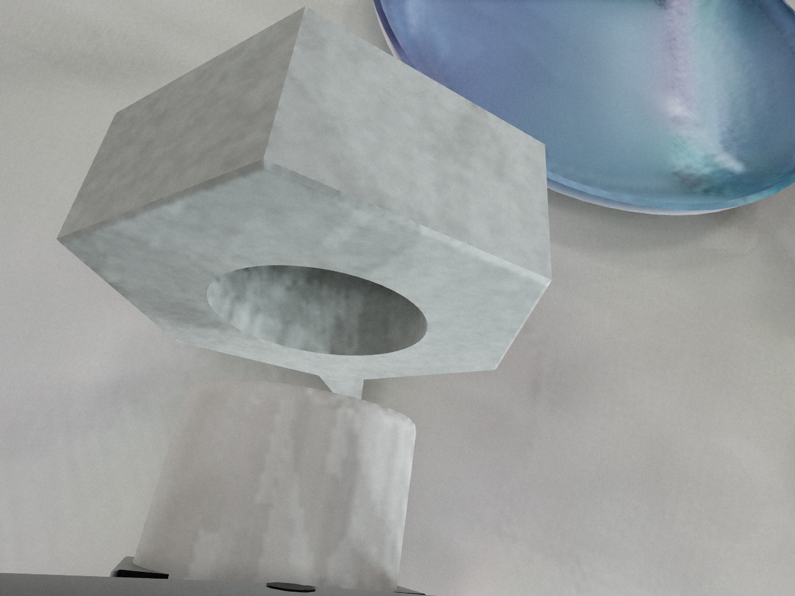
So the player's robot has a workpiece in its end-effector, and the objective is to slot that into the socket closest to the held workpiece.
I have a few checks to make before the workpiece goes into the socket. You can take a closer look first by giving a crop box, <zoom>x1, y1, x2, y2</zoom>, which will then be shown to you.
<zoom>70, 106, 560, 596</zoom>
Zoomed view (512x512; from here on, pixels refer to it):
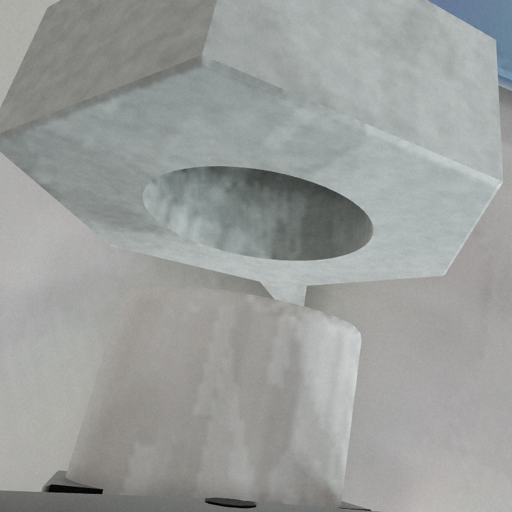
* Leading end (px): [246, 313]
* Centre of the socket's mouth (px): [260, 222]
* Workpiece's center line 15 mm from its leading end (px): [226, 406]
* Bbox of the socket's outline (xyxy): [142, 166, 372, 260]
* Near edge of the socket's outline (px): [269, 170]
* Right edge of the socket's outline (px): [369, 240]
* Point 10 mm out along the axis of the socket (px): [251, 273]
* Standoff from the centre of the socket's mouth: 17.1 mm
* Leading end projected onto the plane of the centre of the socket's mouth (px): [262, 223]

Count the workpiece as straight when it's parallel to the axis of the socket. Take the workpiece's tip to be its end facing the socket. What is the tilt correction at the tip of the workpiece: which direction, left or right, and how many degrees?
Left, 2°

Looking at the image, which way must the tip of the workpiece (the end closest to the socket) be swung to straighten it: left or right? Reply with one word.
left

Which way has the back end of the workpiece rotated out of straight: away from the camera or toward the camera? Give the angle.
Away from the camera, 3°

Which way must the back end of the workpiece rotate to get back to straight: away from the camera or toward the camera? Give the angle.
Toward the camera, 3°
